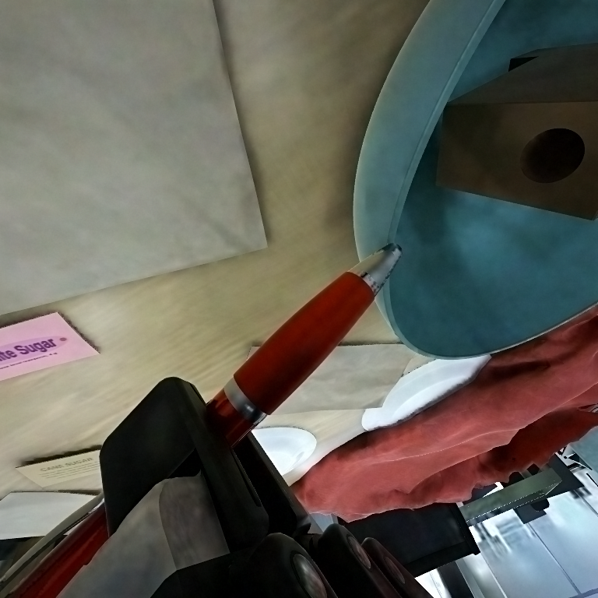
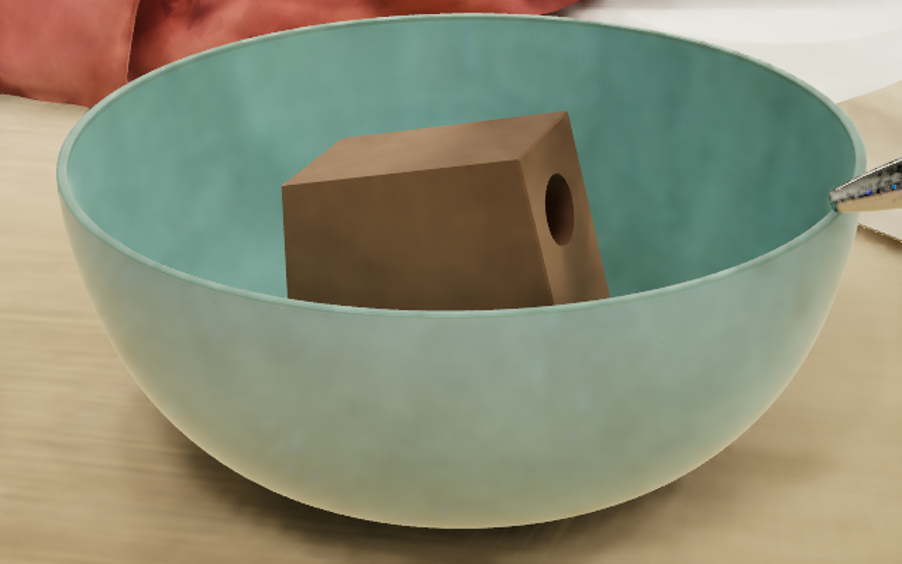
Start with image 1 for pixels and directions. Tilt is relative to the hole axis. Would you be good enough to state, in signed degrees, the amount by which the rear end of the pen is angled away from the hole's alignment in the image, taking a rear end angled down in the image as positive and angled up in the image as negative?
+11.7°
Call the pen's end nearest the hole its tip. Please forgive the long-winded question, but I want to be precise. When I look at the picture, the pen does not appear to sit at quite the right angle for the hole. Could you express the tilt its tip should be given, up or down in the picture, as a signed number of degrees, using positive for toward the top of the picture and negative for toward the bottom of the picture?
-11.7°
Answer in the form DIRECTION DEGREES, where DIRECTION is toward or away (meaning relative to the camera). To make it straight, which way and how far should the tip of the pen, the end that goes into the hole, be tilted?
away 2.9
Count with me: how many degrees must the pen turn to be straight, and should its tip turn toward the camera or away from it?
2.9 degrees, away from the camera.
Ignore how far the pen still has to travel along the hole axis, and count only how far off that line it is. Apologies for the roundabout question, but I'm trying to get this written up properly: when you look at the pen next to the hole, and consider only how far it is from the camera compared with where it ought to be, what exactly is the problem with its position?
It's too far from the camera
